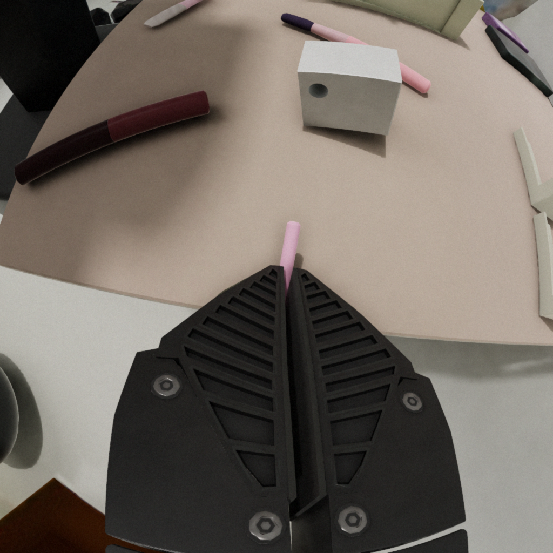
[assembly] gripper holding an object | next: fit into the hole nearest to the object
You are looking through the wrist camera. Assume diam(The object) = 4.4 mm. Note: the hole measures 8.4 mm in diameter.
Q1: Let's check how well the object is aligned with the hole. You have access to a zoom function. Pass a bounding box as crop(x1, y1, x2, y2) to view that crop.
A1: crop(160, 60, 460, 360)
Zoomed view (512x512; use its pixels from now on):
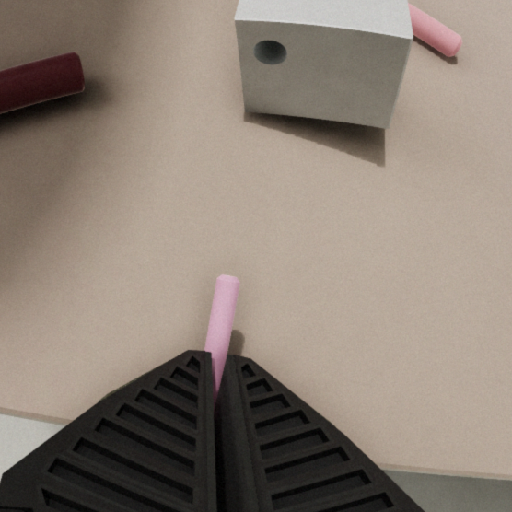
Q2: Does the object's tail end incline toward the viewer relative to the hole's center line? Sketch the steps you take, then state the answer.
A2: If it were straight, the object would be seen about 67° from end-on
It's seen about 94° from end-on
Its tail end leans 94 - 67 = 27° away from the viewer, so its leading end points toward the viewer
=> no
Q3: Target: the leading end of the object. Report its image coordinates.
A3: (229, 276)
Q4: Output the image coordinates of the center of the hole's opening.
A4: (270, 52)
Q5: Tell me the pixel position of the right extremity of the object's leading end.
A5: (241, 278)
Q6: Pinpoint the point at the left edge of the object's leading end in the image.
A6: (217, 274)
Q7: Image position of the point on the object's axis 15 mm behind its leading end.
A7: (215, 354)
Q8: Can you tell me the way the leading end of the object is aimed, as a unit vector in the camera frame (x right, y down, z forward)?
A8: [0.16, -0.95, -0.27]
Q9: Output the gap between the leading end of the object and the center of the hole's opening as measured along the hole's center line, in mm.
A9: 62.4 mm
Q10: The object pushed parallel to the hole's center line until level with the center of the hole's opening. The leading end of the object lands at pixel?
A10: (268, 54)
